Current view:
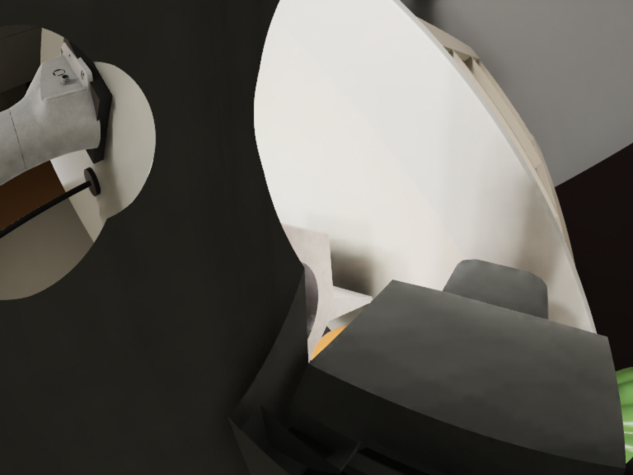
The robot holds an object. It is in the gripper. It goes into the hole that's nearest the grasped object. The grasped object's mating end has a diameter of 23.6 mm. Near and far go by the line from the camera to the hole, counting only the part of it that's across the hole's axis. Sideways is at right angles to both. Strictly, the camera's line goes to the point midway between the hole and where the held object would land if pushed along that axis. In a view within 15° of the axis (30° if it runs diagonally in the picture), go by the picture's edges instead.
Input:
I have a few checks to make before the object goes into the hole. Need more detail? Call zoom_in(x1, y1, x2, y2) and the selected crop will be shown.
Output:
zoom_in(160, 200, 400, 440)
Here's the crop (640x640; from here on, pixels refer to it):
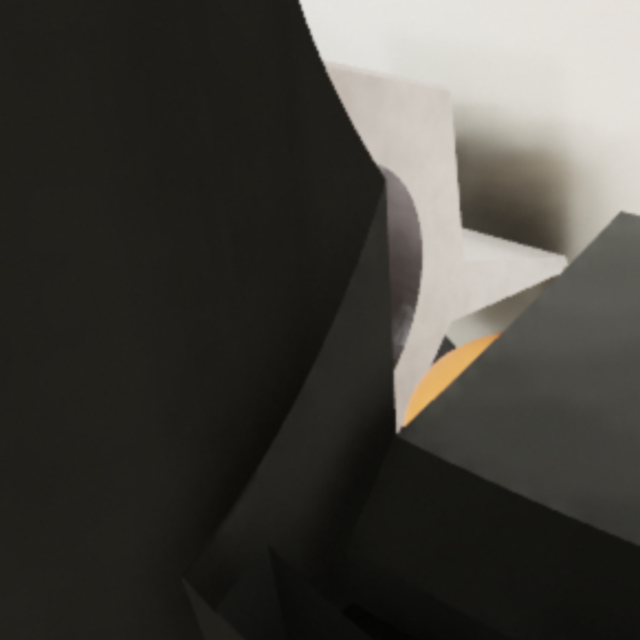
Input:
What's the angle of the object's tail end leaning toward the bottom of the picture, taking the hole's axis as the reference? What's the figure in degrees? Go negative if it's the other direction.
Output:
-0.3
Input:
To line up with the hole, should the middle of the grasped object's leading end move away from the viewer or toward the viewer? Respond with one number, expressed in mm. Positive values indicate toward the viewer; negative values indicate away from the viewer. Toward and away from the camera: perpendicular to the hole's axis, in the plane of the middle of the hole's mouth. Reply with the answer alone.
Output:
12.6
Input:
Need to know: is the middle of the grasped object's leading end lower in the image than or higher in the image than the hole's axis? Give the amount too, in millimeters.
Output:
4.1 mm lower
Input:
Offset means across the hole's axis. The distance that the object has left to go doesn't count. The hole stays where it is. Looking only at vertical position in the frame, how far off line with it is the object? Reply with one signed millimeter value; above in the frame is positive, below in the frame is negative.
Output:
-4.1 mm
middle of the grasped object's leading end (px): (418, 402)
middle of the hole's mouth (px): (333, 320)
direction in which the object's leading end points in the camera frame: [-0.85, -0.17, 0.51]
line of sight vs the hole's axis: 57.6°
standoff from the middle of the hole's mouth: 4.7 mm
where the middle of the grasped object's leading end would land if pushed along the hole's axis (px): (379, 385)
